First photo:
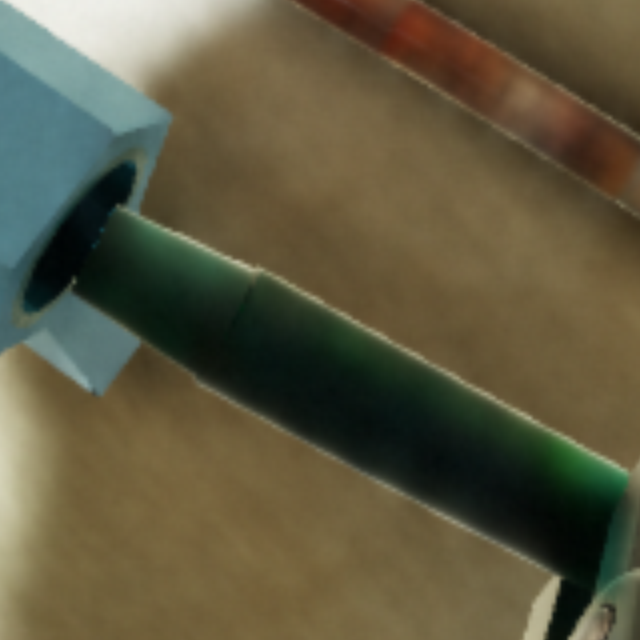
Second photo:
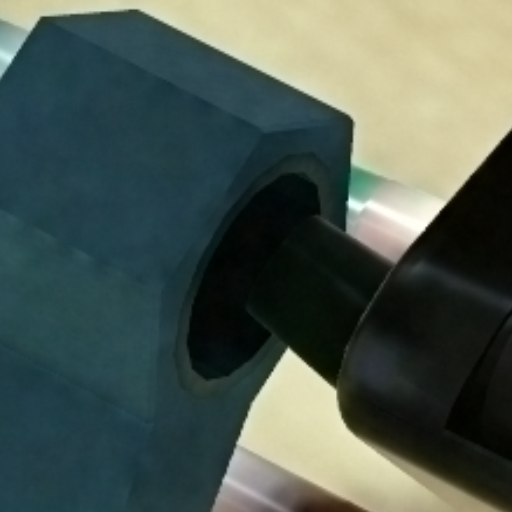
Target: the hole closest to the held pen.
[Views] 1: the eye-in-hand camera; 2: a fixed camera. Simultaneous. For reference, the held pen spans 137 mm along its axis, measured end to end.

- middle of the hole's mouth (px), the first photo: (80, 238)
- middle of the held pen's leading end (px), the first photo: (91, 247)
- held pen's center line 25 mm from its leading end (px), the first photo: (334, 384)
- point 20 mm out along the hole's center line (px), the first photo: (261, 365)
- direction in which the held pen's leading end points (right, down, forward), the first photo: [-0.87, -0.50, -0.02]
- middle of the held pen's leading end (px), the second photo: (280, 262)
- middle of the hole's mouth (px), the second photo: (254, 276)
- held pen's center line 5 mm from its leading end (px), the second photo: (332, 301)
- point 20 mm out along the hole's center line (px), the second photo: (473, 390)
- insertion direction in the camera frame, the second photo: [-0.79, -0.45, 0.41]
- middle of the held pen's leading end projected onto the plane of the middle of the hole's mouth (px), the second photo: (261, 252)
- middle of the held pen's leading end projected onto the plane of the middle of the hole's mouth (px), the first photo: (75, 236)
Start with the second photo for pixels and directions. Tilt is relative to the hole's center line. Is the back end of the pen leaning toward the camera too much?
No
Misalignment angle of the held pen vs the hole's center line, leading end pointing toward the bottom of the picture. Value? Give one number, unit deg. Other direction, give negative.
-9.0
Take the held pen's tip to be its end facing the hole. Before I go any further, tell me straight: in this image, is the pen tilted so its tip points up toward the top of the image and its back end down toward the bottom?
Yes
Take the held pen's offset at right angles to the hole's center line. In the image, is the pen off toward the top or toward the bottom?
Top
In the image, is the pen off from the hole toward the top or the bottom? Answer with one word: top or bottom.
top
